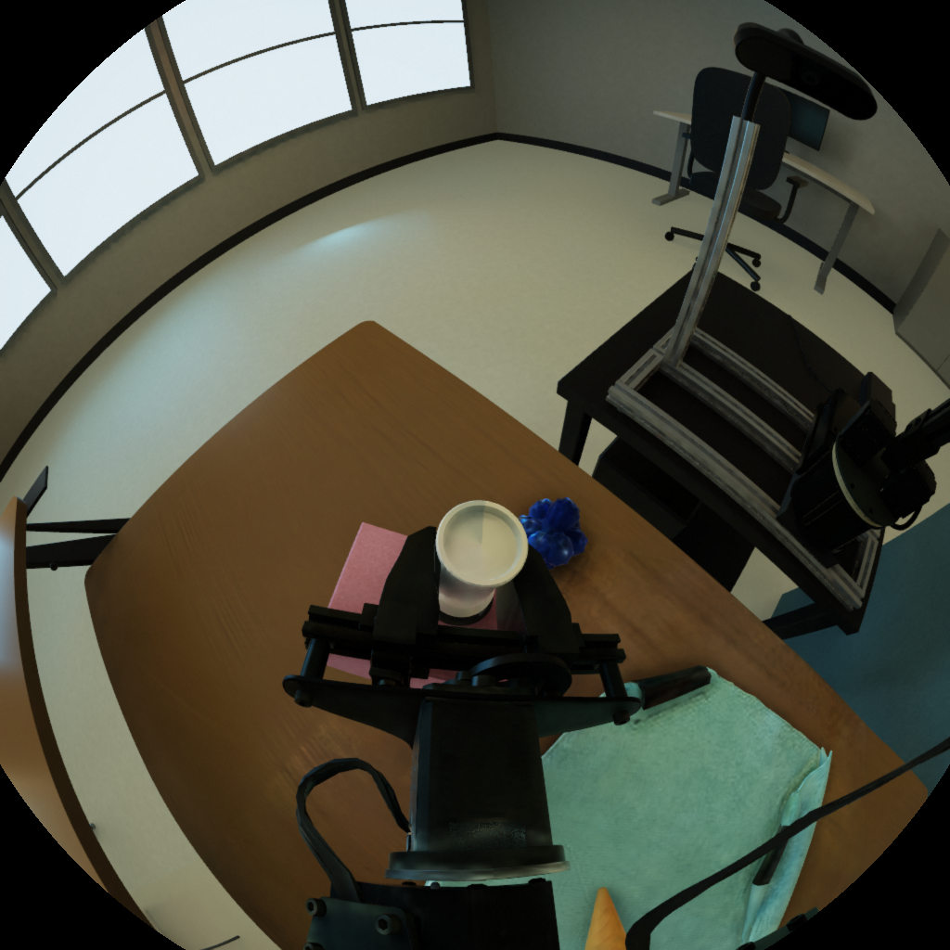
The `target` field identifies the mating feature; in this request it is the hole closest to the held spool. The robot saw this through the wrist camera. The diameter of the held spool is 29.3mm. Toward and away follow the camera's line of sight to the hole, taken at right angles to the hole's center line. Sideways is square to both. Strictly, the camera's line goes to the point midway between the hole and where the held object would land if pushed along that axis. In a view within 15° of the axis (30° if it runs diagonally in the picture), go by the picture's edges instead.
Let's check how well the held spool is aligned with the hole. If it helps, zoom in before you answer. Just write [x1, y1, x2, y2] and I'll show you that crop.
[370, 460, 570, 660]
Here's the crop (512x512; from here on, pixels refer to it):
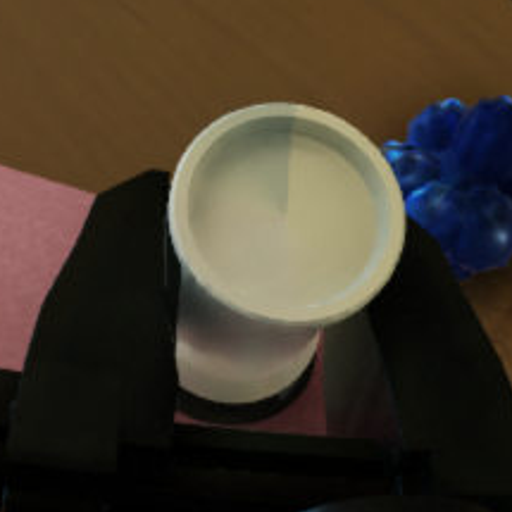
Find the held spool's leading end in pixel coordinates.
(232, 317)
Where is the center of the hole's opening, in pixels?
(221, 334)
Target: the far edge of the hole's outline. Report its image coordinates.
(254, 271)
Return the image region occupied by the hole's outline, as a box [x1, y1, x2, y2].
[133, 260, 305, 415]
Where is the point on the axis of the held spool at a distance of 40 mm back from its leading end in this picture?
(276, 235)
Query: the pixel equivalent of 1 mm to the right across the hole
5.9
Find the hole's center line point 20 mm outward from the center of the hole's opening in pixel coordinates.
(252, 274)
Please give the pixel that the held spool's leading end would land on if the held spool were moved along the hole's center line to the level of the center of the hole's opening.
(223, 333)
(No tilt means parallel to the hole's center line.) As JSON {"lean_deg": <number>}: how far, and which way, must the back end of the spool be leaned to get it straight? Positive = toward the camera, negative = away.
{"lean_deg": -15}
